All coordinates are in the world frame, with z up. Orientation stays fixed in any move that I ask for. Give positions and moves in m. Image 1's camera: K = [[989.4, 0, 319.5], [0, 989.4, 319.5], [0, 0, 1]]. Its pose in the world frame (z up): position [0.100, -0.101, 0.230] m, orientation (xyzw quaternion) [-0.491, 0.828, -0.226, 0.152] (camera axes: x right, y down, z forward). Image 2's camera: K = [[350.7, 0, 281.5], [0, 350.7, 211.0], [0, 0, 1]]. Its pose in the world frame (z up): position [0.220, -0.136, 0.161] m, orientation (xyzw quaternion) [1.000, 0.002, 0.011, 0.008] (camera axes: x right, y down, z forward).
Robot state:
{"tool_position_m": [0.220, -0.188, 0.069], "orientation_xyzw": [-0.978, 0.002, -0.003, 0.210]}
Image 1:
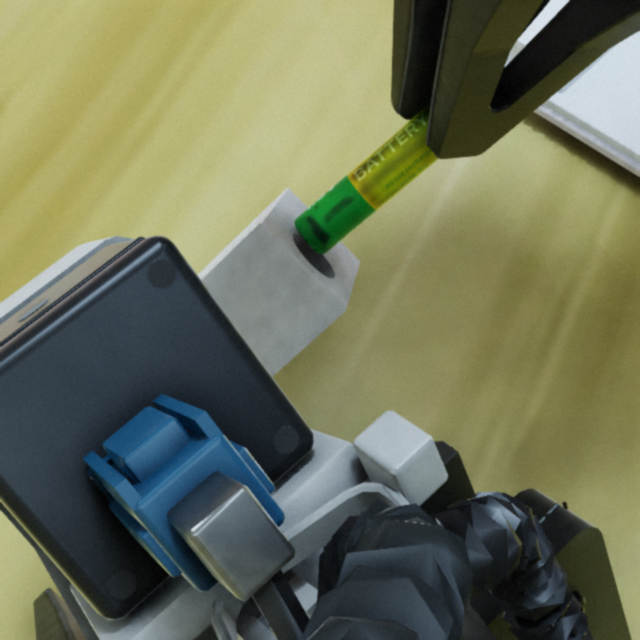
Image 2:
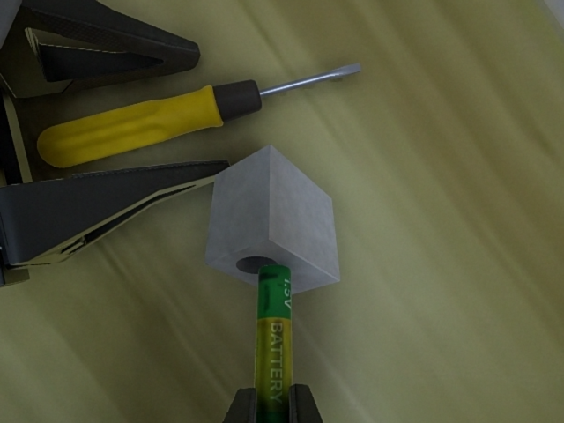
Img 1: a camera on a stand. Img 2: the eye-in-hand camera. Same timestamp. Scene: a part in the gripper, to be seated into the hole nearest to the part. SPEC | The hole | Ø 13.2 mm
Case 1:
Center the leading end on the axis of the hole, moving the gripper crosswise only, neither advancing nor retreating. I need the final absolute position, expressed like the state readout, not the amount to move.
[0.214, -0.187, 0.070]
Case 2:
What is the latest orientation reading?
[-0.978, 0.002, -0.003, 0.210]
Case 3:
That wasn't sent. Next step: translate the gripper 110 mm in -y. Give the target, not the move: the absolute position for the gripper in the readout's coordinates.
[0.220, -0.298, 0.069]
